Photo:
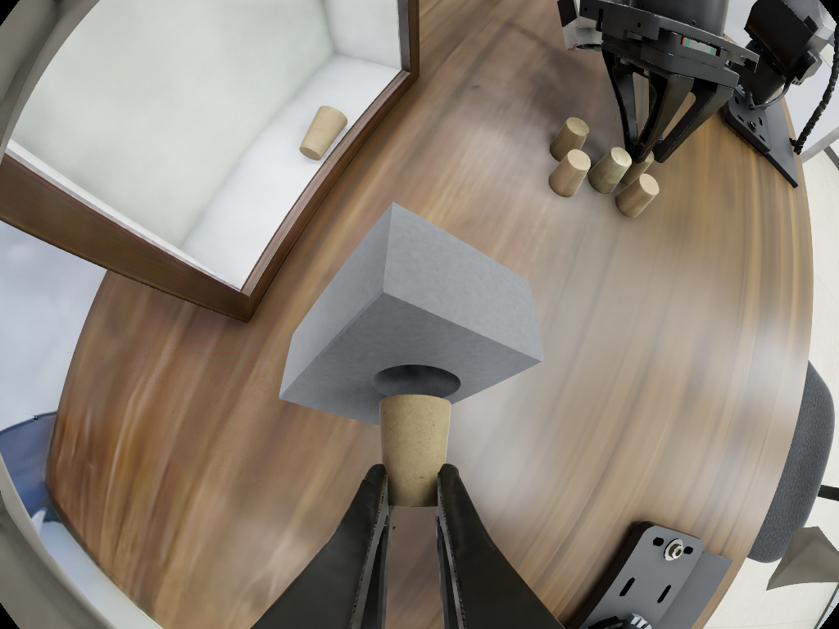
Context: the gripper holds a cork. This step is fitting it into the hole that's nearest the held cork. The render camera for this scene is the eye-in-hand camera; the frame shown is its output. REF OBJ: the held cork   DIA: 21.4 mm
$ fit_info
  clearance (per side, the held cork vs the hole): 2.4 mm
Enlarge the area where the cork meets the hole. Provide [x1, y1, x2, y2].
[300, 330, 520, 550]
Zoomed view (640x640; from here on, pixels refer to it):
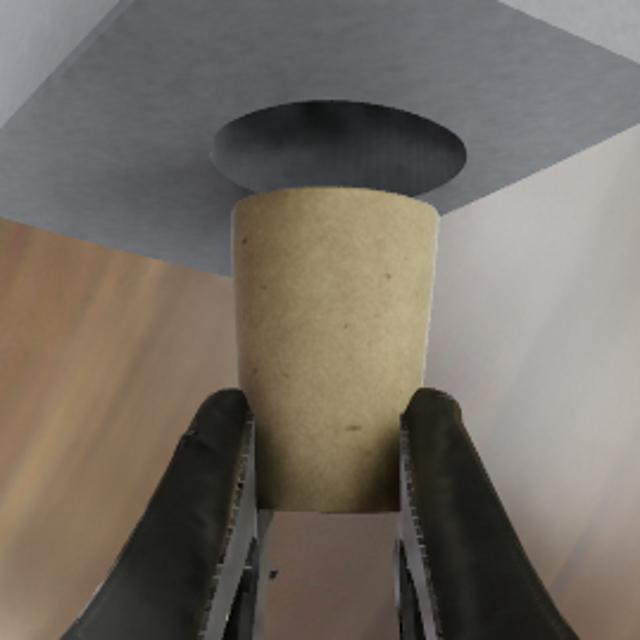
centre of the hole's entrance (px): (337, 159)
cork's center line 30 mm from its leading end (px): (328, 506)
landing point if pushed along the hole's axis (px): (335, 170)
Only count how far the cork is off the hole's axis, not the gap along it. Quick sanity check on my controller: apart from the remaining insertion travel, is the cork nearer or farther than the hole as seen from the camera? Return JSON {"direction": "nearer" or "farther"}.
{"direction": "farther"}
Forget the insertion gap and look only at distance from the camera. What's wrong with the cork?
Too far from the camera.
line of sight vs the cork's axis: 75 deg
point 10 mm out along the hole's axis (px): (335, 251)
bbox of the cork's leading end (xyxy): [232, 184, 439, 238]
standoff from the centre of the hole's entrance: 4.9 mm
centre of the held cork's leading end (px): (334, 214)
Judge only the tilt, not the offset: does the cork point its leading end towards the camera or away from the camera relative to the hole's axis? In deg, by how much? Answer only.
towards, 6 deg
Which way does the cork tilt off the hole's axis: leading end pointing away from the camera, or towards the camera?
towards
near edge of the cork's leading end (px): (335, 185)
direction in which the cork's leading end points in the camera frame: [0.02, -0.87, 0.49]
